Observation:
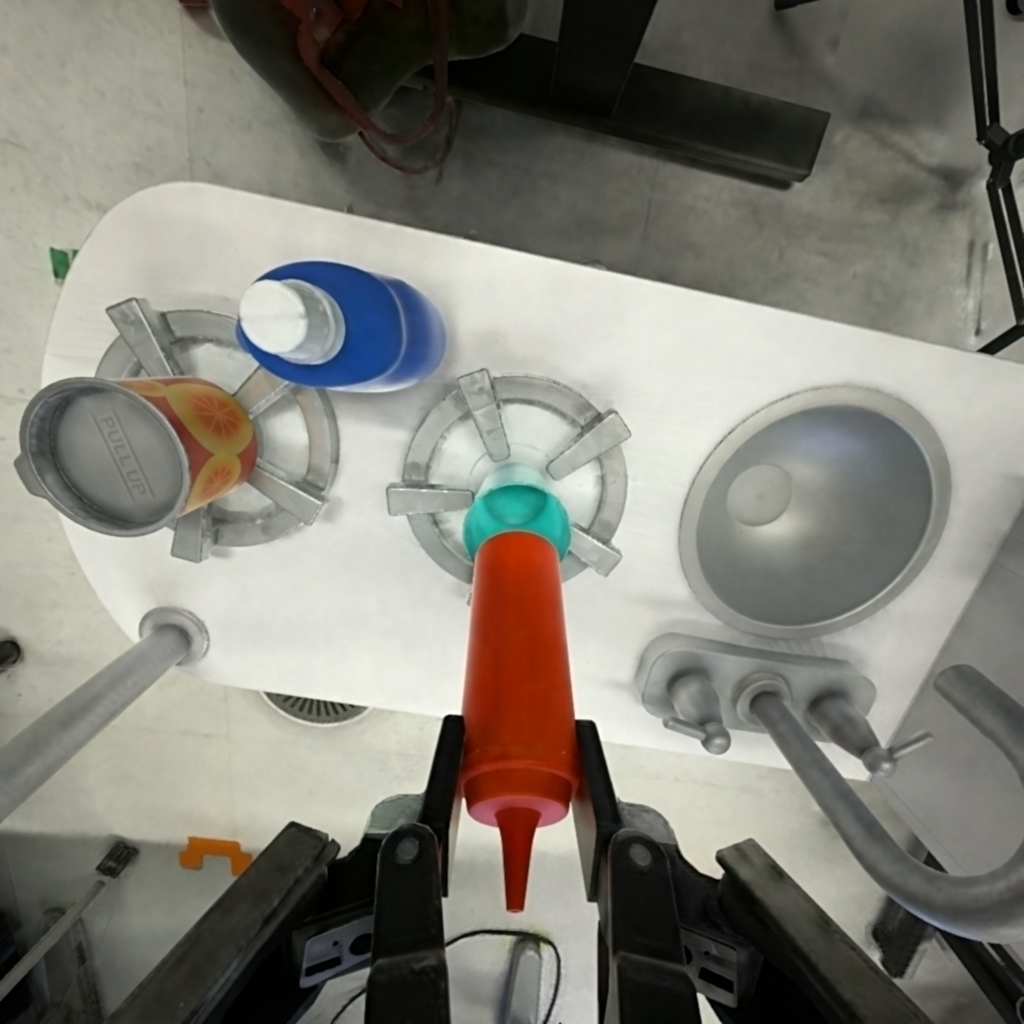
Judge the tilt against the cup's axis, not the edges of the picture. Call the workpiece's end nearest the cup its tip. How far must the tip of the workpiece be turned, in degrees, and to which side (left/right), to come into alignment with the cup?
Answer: 1.8 degrees, left
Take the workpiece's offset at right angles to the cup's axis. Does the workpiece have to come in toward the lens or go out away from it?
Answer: in
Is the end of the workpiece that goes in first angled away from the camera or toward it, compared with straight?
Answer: toward
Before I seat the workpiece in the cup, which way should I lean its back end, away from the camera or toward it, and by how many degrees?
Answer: Toward the camera, by 22.0 degrees.
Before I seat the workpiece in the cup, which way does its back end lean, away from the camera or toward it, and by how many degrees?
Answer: Away from the camera, by 22.0 degrees.
